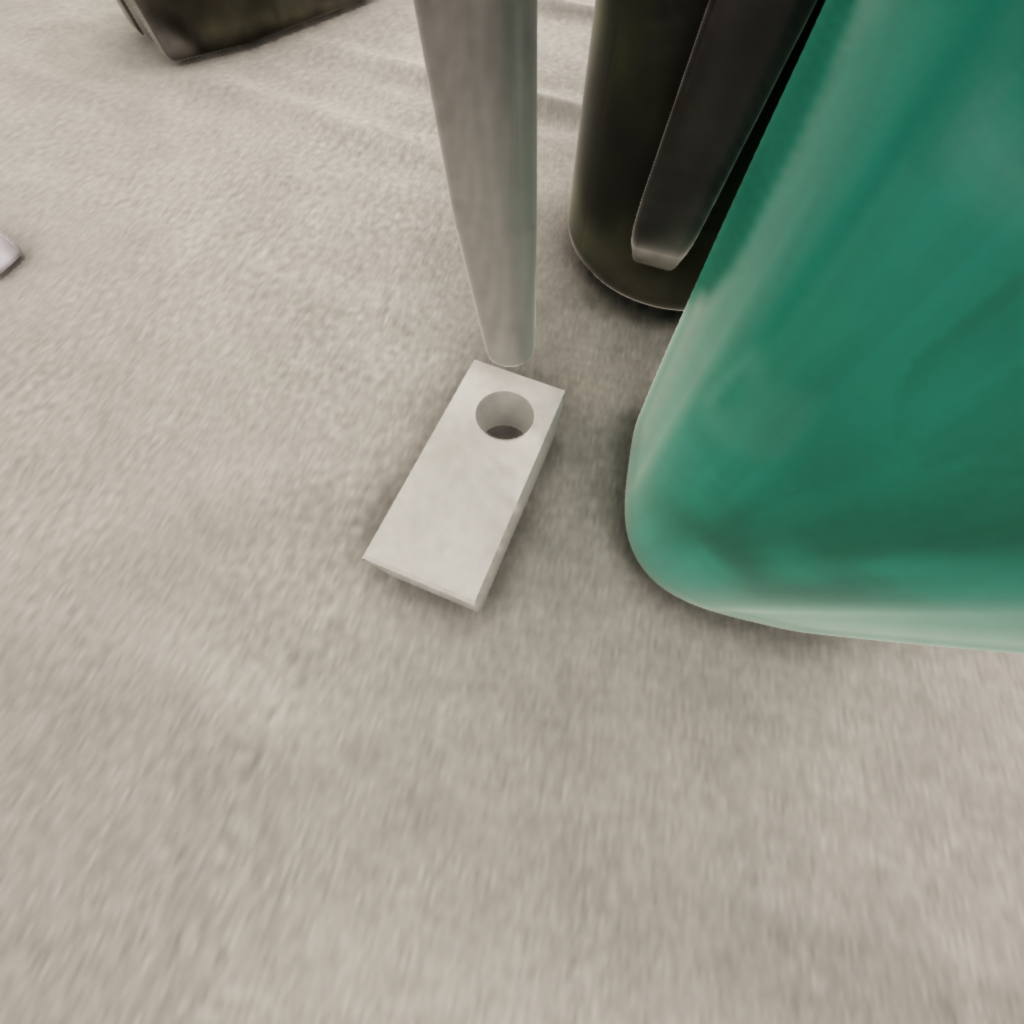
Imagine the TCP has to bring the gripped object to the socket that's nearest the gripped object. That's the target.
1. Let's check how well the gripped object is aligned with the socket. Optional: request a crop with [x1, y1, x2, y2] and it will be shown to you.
[250, 140, 710, 600]
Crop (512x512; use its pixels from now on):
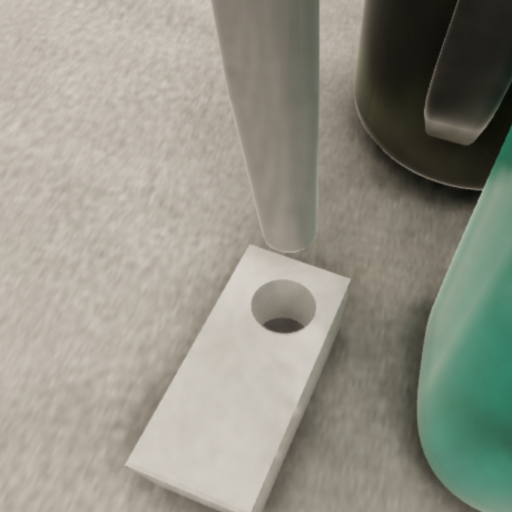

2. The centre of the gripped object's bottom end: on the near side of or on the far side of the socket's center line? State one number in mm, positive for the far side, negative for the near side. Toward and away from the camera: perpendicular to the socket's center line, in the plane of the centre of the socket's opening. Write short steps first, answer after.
Leading end at [290, 240], socket at [283, 305]
Gap along the axis ≈ 14.6 mm
Pushed straight in, it lands at [288, 293]
Its miss has a component of 12.5 px to the far side
Scale that way ≈ 4.02 px/mm
Offset = 12.5 / 4.02 = 3.1 mm
Final answer: 3.1

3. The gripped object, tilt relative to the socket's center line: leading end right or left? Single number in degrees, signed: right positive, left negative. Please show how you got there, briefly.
Leading end at [290, 240]
20 mm back along its center line: [278, 104]
If it were straight, that would be at [295, 120]
The difference has a component of 17.5 px left
At about 7.77 px/mm, that's 17.5 / 7.77 = 2.3 mm
Its rear end leans asin(2.3 / 20) = 7° that way, so its leading end points right
Final answer: 7

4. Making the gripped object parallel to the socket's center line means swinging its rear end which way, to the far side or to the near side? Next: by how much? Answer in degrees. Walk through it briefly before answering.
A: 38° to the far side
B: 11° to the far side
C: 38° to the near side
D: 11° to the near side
If it were straight, the gripped object would be seen about 44° from end-on
It's seen about 55° from end-on
Its rear end leans 55 - 44 = 11° to the far side, so its leading end points to the near side
Final answer: D
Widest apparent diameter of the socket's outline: 65 px
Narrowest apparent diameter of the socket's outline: 54 px
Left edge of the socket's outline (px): [250, 304]
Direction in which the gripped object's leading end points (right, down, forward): [0.08, 0.51, 0.86]
